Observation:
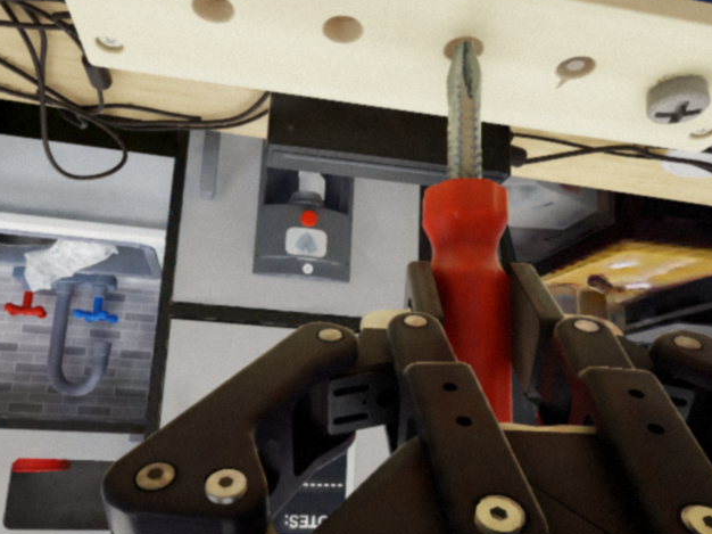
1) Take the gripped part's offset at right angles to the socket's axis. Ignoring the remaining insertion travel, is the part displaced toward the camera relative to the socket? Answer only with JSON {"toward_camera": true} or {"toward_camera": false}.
{"toward_camera": true}
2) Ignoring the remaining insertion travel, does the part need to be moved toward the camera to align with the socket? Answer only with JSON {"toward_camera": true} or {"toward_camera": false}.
{"toward_camera": false}
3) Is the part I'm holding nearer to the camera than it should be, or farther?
It's nearer than it should be.
